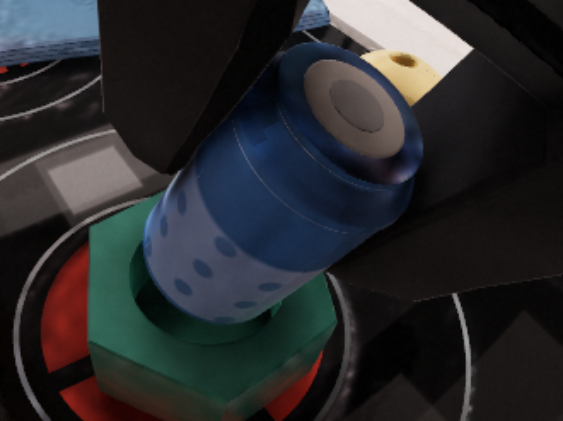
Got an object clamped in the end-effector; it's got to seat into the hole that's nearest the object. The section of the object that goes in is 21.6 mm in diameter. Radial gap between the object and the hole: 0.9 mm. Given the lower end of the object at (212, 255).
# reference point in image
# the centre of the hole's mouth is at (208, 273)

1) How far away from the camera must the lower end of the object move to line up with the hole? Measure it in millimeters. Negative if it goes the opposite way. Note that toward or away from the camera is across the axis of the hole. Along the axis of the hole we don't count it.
-0.2
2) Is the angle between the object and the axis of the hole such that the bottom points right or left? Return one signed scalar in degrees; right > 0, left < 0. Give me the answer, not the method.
-21
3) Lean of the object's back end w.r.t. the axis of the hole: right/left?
Right
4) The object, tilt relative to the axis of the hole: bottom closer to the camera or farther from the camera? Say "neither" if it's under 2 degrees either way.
Farther
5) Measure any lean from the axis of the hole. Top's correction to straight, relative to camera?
7° away from the camera.
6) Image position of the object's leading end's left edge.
(141, 232)
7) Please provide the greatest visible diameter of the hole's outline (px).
157
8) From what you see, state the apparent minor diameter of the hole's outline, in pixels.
129
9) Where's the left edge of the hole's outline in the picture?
(130, 262)
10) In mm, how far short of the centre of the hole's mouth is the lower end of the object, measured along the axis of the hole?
4.7 mm
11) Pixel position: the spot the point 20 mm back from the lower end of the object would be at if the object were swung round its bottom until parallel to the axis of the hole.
(225, 155)
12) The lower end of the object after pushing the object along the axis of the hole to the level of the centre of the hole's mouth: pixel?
(210, 273)
